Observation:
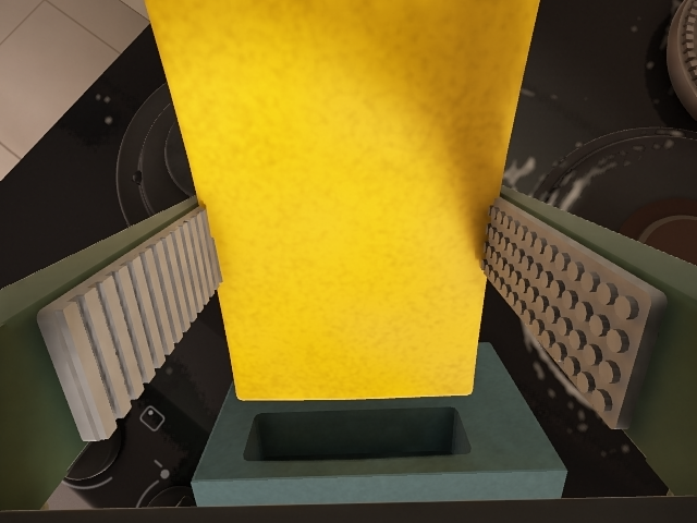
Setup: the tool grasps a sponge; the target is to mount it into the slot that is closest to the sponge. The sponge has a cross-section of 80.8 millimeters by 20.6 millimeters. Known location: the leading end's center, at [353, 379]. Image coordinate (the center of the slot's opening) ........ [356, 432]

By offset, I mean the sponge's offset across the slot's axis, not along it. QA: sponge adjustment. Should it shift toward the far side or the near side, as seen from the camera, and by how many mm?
Far side, 2.0 mm

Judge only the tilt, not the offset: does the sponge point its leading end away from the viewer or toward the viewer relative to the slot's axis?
away

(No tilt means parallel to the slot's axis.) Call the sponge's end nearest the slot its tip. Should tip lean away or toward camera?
toward

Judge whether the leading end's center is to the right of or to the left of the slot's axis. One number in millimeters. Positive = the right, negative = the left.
-0.1

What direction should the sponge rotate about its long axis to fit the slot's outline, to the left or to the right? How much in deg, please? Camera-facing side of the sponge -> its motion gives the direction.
right, 0.3°

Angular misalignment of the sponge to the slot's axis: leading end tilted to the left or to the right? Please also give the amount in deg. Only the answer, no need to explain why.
left, 0.4°

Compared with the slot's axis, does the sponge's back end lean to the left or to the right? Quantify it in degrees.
right, 0.4°

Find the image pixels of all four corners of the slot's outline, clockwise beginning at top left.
[255, 413], [456, 406], [474, 455], [240, 463]

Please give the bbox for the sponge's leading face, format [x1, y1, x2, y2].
[236, 357, 473, 404]

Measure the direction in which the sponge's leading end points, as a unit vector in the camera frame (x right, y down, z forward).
[0.03, 0.88, 0.47]

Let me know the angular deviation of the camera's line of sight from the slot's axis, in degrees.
44.0°

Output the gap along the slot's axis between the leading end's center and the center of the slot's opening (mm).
27.4 mm

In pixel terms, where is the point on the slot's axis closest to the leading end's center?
[354, 375]

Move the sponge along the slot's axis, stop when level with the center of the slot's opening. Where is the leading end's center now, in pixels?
[356, 436]

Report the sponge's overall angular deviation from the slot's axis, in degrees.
6.3°
